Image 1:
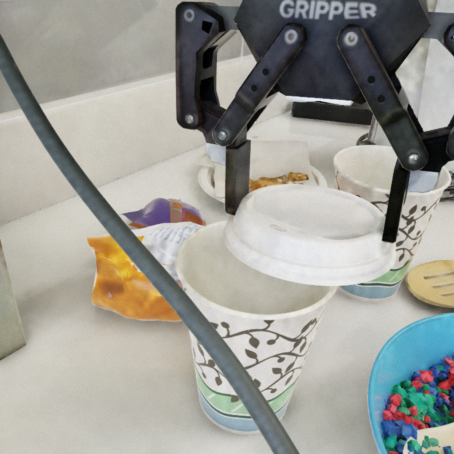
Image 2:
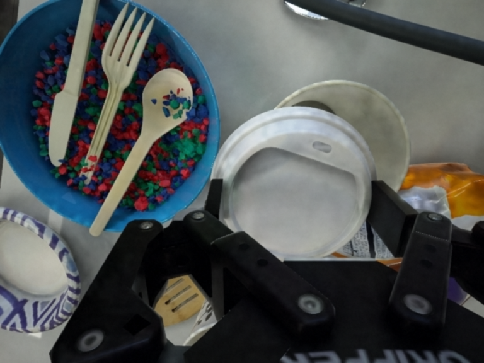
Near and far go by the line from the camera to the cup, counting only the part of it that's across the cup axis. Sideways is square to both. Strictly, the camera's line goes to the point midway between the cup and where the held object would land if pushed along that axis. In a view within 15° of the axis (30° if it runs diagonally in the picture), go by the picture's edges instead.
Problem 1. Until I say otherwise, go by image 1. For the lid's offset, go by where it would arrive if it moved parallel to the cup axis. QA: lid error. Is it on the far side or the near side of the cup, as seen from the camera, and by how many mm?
Far side, 9.5 mm
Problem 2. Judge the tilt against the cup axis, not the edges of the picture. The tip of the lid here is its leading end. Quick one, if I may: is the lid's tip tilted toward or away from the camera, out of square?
Toward
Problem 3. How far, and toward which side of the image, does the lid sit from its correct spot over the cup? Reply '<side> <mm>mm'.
right 25.1mm
